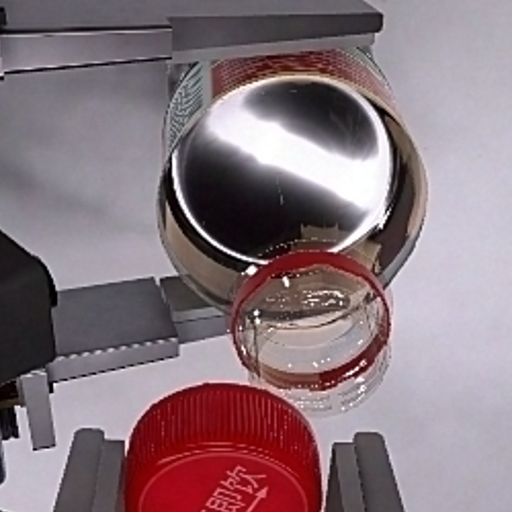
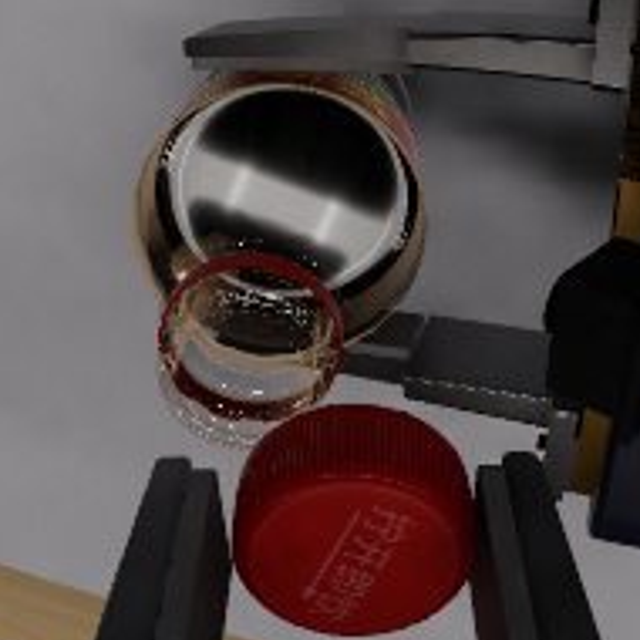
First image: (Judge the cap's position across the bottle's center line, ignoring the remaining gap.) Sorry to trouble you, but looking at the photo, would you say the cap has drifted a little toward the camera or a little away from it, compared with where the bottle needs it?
toward
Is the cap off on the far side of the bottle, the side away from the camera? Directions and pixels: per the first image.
No
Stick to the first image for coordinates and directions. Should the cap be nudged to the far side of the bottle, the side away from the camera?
Yes
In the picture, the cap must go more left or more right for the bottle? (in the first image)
More right
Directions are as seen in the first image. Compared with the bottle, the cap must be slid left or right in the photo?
Right
